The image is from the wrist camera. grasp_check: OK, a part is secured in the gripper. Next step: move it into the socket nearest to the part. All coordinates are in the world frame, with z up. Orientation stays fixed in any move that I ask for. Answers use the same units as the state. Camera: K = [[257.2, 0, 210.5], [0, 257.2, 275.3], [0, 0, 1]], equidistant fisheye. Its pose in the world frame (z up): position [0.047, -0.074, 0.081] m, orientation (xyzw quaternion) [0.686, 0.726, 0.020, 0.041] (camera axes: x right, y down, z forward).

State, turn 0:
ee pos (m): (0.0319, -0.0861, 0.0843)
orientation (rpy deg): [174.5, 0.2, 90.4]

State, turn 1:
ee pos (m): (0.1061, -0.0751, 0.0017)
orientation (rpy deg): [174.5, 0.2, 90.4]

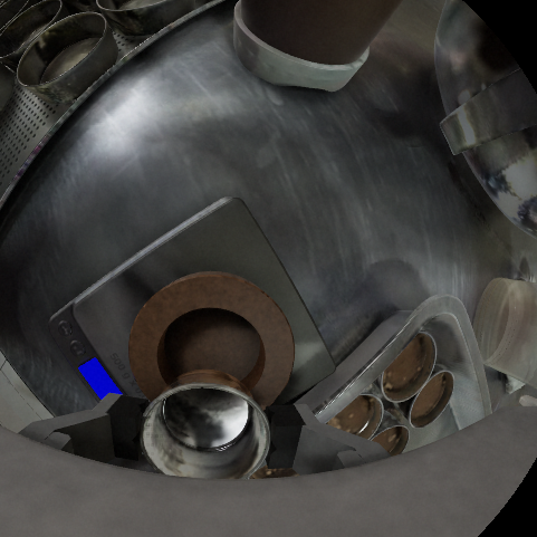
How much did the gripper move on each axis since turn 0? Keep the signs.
(0.0742, 0.0110, -0.0826)
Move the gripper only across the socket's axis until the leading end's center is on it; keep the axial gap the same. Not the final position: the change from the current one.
(-0.0213, 0.0004, 0.0000)
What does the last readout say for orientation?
[174.5, 0.2, 90.4]
